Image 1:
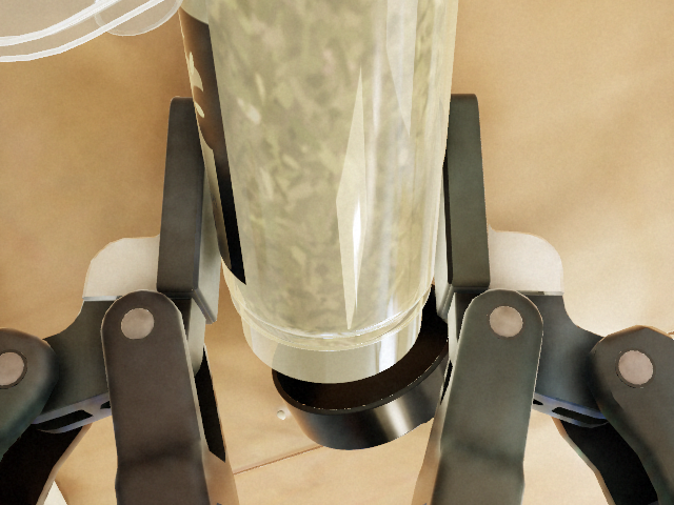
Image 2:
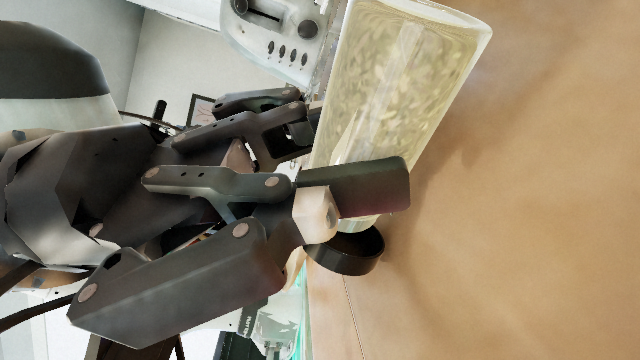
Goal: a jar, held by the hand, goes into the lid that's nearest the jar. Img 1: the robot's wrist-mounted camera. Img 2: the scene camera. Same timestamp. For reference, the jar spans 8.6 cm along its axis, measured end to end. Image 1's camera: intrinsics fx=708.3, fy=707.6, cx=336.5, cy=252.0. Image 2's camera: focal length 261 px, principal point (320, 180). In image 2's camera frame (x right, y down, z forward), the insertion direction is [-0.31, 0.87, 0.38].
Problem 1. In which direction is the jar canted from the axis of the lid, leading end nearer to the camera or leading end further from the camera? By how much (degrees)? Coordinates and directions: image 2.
20 deg further
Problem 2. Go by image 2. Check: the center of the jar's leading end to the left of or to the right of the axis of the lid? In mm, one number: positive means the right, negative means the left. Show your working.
Leading end at (342, 201), lid at (345, 228)
Gap along the axis ≈ 13.8 mm
Pushed straight in, it lands at (333, 223)
Its miss has a component of 12.9 px to the left
Scale that way ≈ 1.92 px/mm
Offset = 12.9 / 1.92 = 6.7 mm
Answer: -6.7
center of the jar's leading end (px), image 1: (331, 313)
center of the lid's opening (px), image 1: (361, 338)
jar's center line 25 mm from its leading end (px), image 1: (327, 219)
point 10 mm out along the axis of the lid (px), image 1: (346, 305)
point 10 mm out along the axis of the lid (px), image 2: (351, 212)
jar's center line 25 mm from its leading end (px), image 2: (357, 164)
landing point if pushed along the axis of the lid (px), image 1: (353, 359)
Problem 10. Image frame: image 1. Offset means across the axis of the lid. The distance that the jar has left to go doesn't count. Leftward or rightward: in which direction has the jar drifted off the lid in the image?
Leftward
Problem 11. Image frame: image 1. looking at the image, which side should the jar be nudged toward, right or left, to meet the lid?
right
